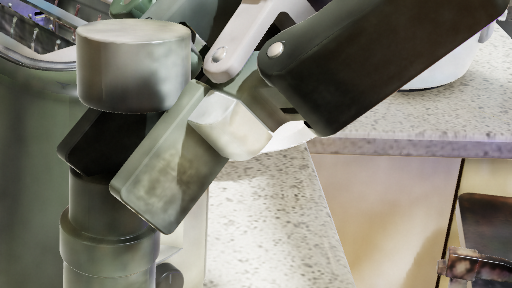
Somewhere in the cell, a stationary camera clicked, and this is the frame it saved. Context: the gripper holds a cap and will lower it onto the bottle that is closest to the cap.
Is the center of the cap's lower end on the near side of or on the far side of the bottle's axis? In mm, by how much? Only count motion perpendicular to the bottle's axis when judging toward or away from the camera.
near side, 11 mm
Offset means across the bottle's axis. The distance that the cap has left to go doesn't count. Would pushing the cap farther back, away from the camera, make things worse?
No
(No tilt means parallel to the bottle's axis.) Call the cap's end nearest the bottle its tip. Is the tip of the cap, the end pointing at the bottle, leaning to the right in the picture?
Yes
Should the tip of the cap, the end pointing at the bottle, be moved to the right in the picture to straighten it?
No
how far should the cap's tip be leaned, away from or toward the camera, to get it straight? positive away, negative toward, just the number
+8°
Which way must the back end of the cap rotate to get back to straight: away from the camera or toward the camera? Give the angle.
Toward the camera, 8°
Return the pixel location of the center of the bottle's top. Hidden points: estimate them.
(112, 165)
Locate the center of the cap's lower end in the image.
(134, 98)
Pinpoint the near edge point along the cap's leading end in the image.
(134, 114)
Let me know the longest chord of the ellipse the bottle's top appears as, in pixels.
86 px
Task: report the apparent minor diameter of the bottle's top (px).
40 px
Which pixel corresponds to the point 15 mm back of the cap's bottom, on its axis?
(133, 44)
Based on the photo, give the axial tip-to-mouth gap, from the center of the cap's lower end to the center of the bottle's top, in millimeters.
27 mm
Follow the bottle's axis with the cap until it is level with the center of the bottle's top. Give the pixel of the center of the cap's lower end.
(131, 184)
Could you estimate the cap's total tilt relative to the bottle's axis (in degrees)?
9°
